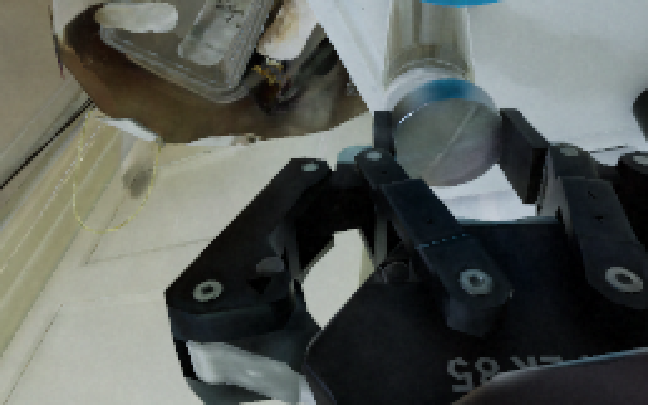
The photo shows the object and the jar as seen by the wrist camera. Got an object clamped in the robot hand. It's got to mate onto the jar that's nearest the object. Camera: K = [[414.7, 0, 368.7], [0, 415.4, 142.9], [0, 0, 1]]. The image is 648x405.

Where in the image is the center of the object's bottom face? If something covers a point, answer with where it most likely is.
[442, 125]

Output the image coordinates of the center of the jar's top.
[428, 110]

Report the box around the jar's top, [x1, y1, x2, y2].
[384, 75, 473, 139]

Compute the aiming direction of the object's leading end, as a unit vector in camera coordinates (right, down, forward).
[-0.02, -0.64, 0.77]

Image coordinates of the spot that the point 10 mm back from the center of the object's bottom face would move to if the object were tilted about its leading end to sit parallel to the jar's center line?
[442, 144]

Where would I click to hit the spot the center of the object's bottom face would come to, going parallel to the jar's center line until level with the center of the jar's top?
[441, 105]

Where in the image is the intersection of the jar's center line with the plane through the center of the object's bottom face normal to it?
[428, 130]

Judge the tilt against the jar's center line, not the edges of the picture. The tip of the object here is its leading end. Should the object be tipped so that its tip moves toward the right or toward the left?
Its tip should move toward the right.

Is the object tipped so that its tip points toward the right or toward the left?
Its tip points toward the left.

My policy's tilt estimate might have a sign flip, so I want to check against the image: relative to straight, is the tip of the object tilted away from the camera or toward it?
The tip is tilted away from the camera.

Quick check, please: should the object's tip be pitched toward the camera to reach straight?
Yes

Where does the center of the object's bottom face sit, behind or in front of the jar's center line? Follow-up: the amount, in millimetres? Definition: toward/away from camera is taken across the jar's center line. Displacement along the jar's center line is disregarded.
3 mm in front
